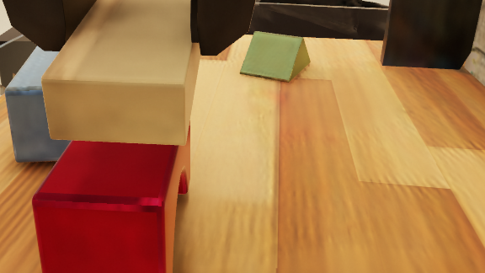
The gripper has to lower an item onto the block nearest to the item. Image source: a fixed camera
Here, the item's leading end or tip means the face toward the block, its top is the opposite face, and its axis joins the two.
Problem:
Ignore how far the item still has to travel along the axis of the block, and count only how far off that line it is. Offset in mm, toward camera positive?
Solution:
8.0 mm
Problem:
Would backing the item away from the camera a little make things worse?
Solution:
No
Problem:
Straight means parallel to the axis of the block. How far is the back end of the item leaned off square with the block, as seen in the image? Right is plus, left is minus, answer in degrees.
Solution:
-2°
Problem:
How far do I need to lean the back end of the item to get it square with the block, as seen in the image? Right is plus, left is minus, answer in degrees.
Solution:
2°
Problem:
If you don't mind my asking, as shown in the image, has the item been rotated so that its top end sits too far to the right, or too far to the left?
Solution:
Its top end sits 2° too far to the left.
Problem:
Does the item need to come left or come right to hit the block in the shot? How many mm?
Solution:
Left, 5.6 mm
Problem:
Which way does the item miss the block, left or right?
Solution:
right
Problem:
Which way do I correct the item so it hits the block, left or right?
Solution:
left
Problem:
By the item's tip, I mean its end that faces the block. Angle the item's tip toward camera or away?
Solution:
toward
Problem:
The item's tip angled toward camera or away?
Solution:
away
